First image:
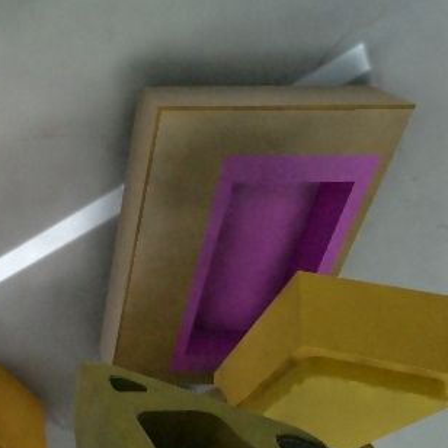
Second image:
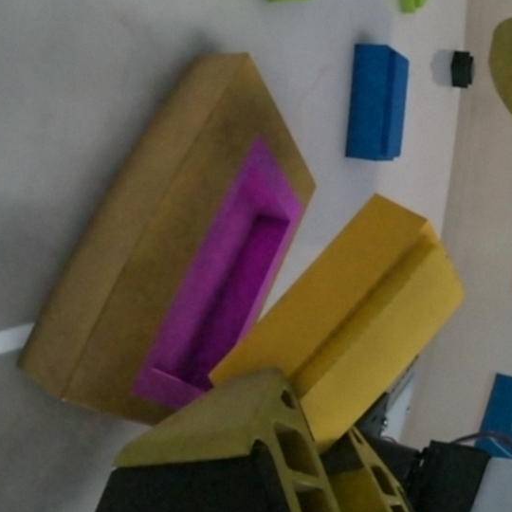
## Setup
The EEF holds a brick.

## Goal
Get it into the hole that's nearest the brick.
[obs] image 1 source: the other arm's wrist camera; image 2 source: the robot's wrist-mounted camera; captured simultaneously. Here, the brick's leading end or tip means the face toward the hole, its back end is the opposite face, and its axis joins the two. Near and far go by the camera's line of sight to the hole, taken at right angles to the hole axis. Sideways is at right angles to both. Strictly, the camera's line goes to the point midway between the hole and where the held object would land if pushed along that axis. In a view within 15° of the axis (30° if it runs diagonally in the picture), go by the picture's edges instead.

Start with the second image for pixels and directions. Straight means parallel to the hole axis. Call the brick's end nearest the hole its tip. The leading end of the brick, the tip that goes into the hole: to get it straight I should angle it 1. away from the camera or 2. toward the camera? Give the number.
2

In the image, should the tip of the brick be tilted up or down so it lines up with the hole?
down
